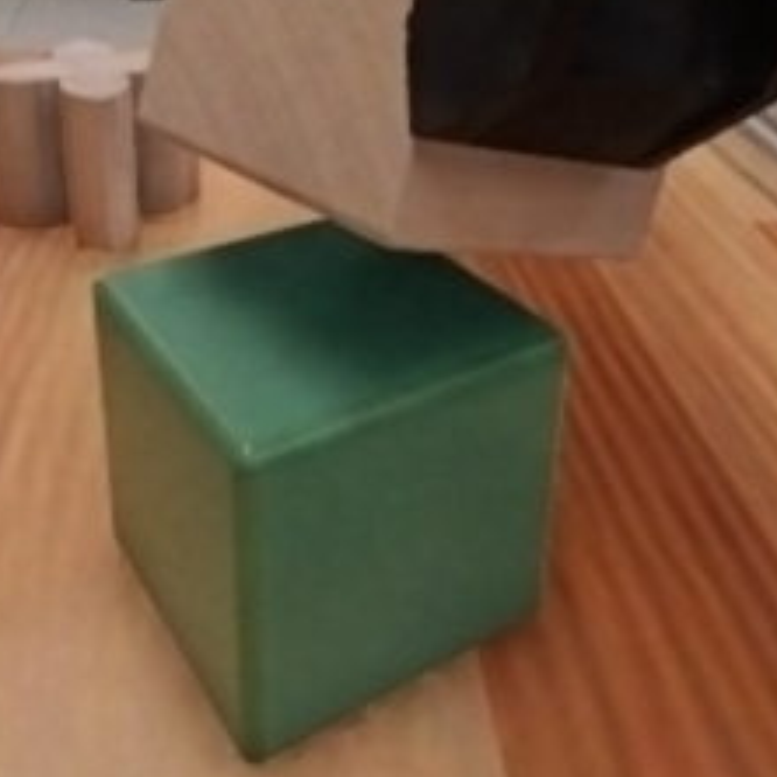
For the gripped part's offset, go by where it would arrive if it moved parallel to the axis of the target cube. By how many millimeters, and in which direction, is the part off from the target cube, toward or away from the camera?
1.5 mm away from the camera
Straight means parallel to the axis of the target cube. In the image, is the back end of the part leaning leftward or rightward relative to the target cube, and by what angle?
Rightward, 14°
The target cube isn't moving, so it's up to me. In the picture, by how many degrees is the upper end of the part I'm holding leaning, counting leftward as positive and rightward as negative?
-14°
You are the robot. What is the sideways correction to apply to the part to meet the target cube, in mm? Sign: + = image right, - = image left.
-4.9 mm
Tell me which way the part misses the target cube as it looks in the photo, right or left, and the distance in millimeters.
Right, 4.9 millimeters
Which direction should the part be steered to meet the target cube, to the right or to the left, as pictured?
It should be steered to the left.
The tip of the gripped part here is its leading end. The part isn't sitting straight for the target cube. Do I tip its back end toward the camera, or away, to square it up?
Toward
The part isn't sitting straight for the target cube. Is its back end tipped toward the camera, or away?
Away
